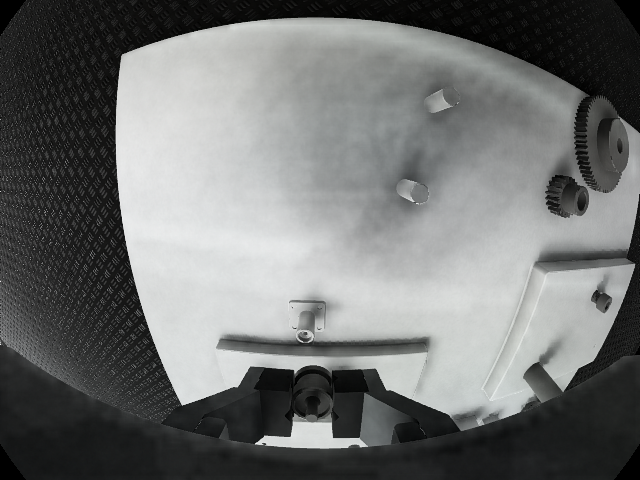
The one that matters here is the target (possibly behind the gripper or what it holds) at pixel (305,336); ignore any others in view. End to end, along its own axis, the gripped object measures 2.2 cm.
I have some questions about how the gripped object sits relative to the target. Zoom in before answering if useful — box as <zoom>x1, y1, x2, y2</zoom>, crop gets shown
<zoom>150, 280, 350, 480</zoom>
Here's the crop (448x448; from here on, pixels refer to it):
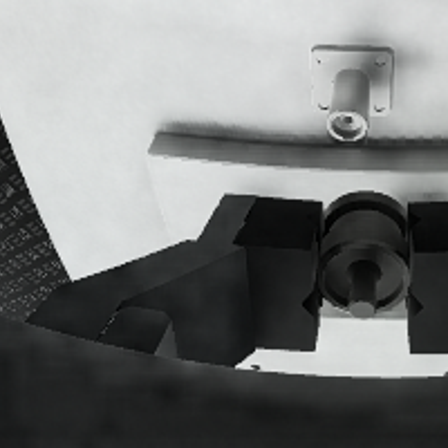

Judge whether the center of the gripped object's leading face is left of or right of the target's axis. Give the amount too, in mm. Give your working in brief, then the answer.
Leading end at (365, 228), target at (347, 126)
Gap along the axis ≈ 27.6 mm
Pushed straight on, it lands at (370, 125)
Its miss has a component of 22.5 px right
Scale that way ≈ 5.06 px/mm
Offset = 22.5 / 5.06 = 4.4 mm
=> Right, 4.4 mm

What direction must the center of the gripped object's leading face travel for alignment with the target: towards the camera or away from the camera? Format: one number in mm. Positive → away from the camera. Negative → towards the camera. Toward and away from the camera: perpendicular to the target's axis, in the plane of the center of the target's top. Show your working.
Leading end at (365, 228), target at (347, 126)
Gap along the axis ≈ 27.6 mm
Pushed straight on, it lands at (370, 125)
Its miss has a component of 2.7 px towards the camera
Scale that way ≈ 3.85 px/mm
Offset = 2.7 / 3.85 = 0.7 mm
=> 0.7

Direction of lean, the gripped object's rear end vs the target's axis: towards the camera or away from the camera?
Towards
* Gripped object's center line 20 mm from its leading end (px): (362, 300)
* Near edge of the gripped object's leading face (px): (368, 189)
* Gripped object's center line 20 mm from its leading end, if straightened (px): (361, 331)
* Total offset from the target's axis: 4.5 mm
